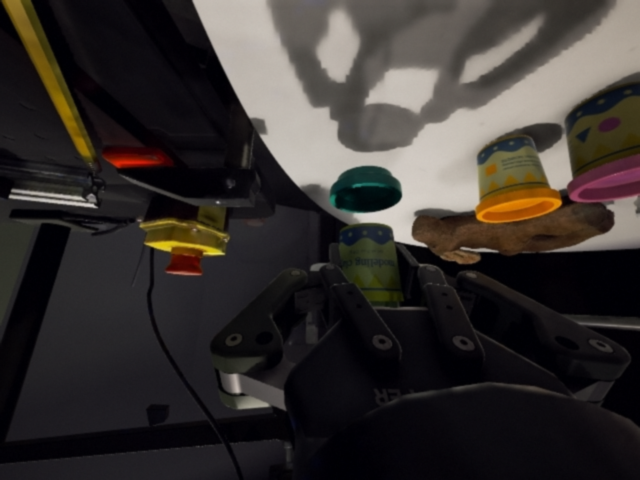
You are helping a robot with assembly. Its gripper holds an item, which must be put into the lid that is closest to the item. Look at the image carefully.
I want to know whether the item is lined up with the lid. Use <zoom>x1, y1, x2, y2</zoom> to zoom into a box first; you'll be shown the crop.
<zoom>250, 130, 460, 340</zoom>
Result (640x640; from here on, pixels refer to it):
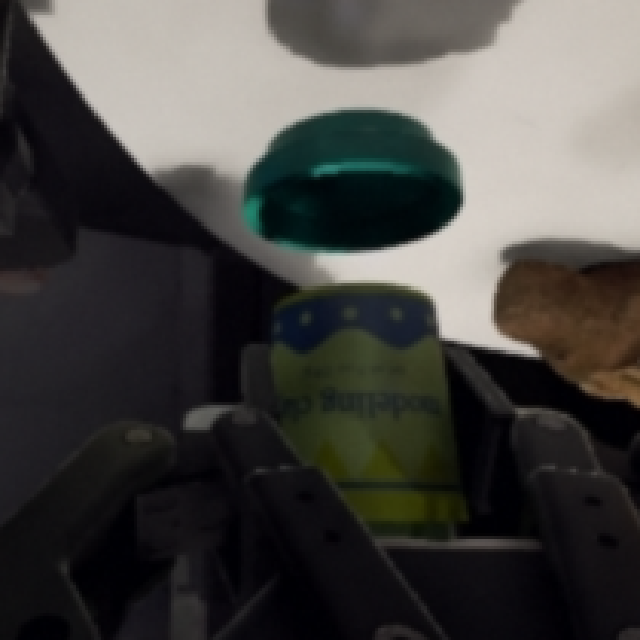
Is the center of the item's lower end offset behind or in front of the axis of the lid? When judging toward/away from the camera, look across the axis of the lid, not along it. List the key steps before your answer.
Leading end at (352, 306), lid at (350, 214)
Gap along the axis ≈ 20.7 mm
Pushed straight in, it lands at (350, 224)
Its miss has a component of 10.0 px away from the viewer
Scale that way ≈ 1.69 px/mm
Offset = 10.0 / 1.69 = 5.9 mm
Answer: Behind
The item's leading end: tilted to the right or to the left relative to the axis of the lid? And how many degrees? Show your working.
Leading end at (352, 306)
30 mm back along its center line: (357, 433)
If it were straight, that would be at (355, 433)
The difference has a component of 1.4 px to the right
At about 4.52 px/mm, that's 1.4 / 4.52 = 0.3 mm
Its back end leans asin(0.3 / 30) = 1° that way, so its leading end points to the left
Answer: 1° left
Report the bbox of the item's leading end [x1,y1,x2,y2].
[273, 280, 434, 326]
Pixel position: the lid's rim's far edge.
(351, 248)
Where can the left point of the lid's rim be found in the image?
(259, 220)
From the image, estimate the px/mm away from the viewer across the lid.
1.7
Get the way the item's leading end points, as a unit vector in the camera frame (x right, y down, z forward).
[0.01, -0.97, 0.25]
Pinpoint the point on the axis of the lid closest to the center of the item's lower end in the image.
(352, 298)
